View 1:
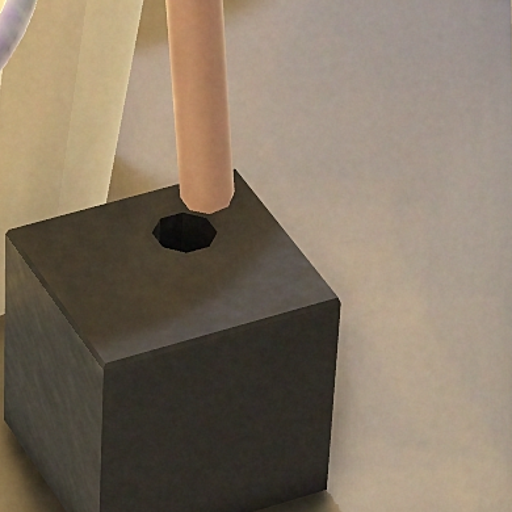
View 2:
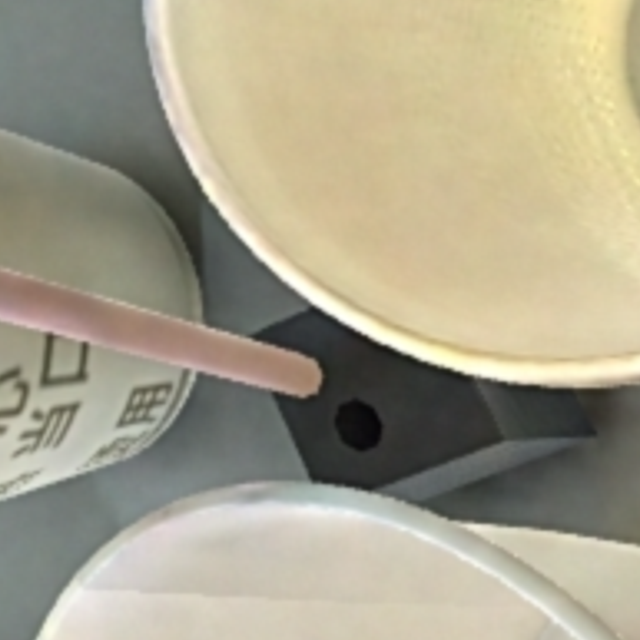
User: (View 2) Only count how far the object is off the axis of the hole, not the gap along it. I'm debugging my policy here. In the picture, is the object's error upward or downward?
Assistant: Upward
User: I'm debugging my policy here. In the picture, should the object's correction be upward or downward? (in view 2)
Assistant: Downward
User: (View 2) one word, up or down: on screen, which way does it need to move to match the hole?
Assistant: down
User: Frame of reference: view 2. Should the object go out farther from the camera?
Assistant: No
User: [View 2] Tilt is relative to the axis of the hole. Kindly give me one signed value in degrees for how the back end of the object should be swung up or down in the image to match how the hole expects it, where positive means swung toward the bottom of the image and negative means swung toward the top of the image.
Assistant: +7°
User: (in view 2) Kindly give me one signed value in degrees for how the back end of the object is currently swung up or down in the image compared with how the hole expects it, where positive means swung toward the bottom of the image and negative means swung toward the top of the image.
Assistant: -7°
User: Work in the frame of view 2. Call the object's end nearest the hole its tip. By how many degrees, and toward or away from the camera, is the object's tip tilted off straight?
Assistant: 6 degrees, away from the camera.
